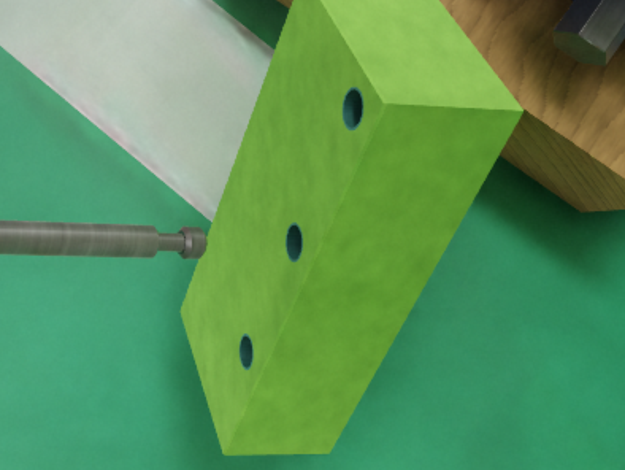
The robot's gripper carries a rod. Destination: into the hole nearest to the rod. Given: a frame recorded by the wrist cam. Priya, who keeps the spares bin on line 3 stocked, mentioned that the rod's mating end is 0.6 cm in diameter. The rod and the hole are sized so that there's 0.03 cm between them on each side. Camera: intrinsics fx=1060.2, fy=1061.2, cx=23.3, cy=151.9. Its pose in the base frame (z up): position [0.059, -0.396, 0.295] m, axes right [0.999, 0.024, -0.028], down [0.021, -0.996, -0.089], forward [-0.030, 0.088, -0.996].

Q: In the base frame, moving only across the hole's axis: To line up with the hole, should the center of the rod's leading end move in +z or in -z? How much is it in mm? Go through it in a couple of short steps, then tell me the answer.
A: Move down in the image ≈ -0.6 mm, along [0.00, -1.00, -0.01]
Move away from the camera ≈ 1.5 mm, along [-0.22, 0.01, -0.98]
z: -0.6 × -0.01 + 1.5 × -0.98 = -1.5 mm
Final answer: -z, 1.5 mm

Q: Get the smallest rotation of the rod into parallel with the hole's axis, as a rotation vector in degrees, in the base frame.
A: [0, -8, 0]

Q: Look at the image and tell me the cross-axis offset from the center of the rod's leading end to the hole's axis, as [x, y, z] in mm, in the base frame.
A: [-0.3, 0.6, -1.5]

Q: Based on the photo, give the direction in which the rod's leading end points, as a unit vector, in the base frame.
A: [0.94, 0.00, -0.35]

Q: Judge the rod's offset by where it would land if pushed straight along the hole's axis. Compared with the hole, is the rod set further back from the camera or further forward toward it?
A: Further forward

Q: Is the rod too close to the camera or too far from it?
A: Too close

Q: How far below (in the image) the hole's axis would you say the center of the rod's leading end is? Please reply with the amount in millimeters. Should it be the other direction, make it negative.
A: +0.6

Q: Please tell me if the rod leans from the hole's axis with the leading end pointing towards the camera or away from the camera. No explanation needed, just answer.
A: away

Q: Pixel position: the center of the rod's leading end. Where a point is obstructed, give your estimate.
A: x=201, y=243

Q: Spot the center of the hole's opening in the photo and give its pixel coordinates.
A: x=294, y=242

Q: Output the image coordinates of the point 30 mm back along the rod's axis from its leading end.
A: x=48, y=238

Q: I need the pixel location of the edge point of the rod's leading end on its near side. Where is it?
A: x=209, y=243

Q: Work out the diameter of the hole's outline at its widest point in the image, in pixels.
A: 35 px

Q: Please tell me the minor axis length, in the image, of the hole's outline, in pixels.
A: 15 px

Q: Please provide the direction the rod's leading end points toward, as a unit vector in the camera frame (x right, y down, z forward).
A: [0.95, 0.05, 0.32]

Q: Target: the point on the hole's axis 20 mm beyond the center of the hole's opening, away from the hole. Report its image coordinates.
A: x=193, y=239

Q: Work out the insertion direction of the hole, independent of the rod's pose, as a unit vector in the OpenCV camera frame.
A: [0.98, 0.04, 0.19]

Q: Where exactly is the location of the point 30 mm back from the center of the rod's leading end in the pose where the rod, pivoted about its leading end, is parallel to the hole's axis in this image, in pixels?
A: x=42, y=239

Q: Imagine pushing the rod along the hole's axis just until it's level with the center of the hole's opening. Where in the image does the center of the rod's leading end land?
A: x=297, y=245
